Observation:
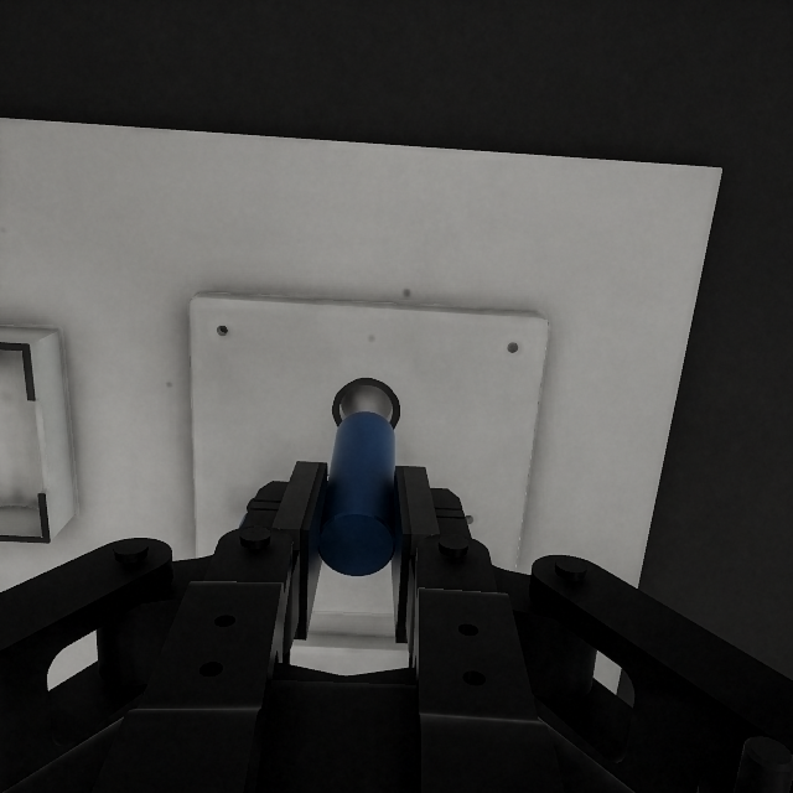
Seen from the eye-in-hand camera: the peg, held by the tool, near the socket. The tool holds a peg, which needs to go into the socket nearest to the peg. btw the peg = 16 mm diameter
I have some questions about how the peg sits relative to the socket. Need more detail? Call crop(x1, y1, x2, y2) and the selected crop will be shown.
crop(230, 300, 550, 620)
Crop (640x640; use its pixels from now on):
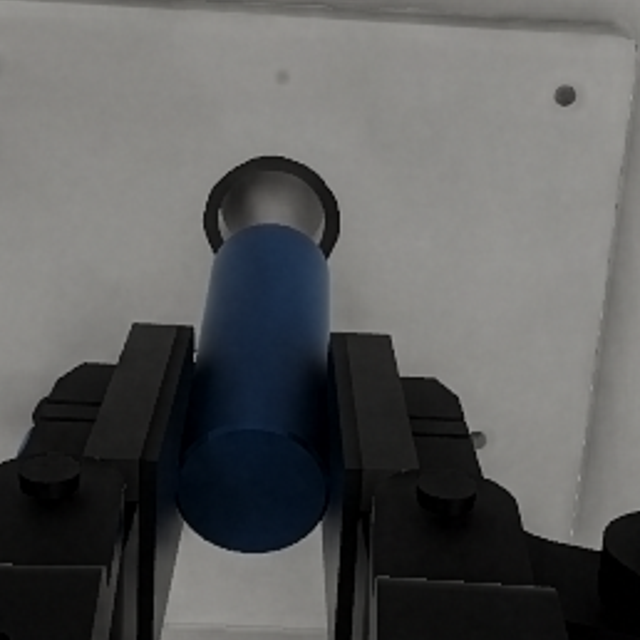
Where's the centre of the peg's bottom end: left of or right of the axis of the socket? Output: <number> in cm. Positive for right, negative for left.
0.0
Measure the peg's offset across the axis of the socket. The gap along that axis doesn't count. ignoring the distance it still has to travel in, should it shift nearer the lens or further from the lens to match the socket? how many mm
further from the lens, 5 mm
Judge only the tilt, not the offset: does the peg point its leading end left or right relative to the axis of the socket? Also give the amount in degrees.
0.5° right
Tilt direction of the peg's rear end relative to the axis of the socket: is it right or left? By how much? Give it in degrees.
0.5° left
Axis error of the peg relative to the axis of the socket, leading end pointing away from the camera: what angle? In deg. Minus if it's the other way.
-4.3
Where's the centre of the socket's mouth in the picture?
(271, 221)
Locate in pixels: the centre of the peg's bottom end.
(270, 276)
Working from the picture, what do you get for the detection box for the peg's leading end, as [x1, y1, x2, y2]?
[211, 222, 329, 328]
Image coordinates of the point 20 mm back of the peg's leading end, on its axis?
(264, 349)
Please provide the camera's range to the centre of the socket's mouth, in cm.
22.2 cm
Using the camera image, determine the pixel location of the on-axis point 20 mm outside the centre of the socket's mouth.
(268, 267)
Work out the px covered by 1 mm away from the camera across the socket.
5.9
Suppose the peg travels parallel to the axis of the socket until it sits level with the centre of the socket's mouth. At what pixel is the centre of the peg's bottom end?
(276, 191)
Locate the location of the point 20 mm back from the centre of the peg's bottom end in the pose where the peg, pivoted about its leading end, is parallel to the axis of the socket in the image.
(266, 338)
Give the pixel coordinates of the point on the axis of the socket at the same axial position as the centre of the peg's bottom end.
(265, 311)
